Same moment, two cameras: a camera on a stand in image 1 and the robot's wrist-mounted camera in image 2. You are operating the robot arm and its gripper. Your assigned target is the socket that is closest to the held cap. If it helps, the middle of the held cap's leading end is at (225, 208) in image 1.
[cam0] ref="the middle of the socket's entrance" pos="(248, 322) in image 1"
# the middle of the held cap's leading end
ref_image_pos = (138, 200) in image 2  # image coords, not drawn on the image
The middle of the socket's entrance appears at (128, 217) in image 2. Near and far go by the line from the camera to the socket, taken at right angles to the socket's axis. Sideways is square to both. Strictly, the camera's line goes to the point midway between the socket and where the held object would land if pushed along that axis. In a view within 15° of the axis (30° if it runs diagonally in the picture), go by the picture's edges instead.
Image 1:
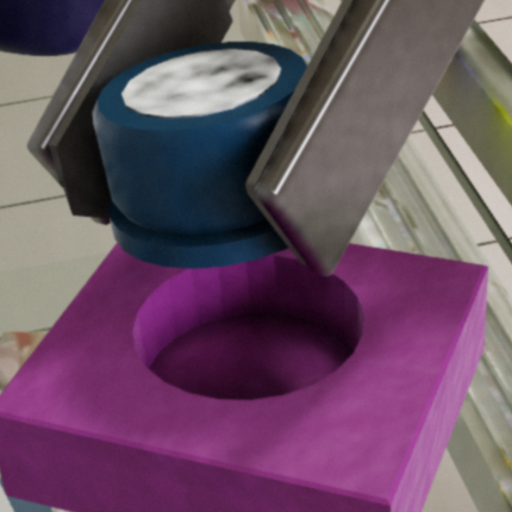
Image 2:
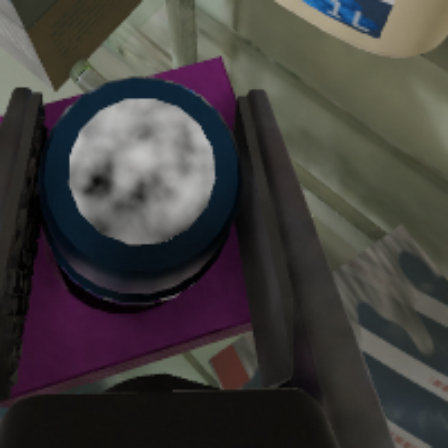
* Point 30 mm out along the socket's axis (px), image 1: (236, 190)
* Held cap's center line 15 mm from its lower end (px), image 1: (211, 134)
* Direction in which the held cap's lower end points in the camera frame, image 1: [0.16, 0.83, 0.53]
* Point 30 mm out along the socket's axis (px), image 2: (112, 181)
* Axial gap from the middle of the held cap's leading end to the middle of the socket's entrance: 23.1 mm
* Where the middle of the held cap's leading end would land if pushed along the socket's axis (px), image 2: (147, 226)
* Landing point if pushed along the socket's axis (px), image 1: (234, 308)
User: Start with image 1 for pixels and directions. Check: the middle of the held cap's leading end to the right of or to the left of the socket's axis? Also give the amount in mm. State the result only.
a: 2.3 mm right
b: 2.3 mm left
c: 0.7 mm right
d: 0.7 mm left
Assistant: b
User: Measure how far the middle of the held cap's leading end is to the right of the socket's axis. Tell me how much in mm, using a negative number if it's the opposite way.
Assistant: -2.3
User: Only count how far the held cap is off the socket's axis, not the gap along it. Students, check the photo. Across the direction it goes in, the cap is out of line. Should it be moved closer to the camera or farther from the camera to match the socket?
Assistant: Closer
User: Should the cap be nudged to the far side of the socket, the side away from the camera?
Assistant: No
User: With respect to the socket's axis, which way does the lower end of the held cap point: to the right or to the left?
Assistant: Right
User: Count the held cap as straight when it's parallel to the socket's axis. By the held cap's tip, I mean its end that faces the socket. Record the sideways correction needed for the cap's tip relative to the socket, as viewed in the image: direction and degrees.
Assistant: Left, 5°
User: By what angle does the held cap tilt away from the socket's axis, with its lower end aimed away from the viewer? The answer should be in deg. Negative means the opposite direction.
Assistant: -6
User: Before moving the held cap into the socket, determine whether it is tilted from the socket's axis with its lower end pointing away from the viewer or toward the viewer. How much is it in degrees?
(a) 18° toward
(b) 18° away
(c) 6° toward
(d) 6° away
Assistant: c
